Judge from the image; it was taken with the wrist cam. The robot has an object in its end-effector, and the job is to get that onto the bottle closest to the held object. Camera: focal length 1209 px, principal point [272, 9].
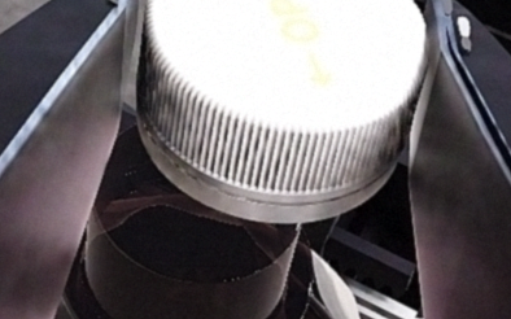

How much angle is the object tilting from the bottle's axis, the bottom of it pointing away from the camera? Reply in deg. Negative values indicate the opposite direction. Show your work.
If it were straight, the object would be seen about 42° from end-on
It's seen about 44° from end-on
Its back end leans 44 - 42 = 2° further from the camera, so its bottom points nearer to the camera
Final answer: -2
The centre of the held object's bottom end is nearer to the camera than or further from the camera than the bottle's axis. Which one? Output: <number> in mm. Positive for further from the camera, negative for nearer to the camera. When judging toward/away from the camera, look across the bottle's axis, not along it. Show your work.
Bottom at [270, 117], bottle at [199, 190]
Gap along the axis ≈ 9.3 mm
Pushed straight on, it lands at [258, 169]
Its miss has a component of 32.3 px further from the camera
Scale that way ≈ 6.83 px/mm
Offset = 32.3 / 6.83 = 4.7 mm
Final answer: 4.7
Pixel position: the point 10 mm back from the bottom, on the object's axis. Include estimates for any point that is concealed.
[283, 53]
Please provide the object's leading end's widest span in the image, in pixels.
268 px
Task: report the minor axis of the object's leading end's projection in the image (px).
195 px
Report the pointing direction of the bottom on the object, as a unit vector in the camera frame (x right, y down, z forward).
[-0.14, 0.74, 0.66]
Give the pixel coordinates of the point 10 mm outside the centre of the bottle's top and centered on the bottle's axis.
[209, 133]
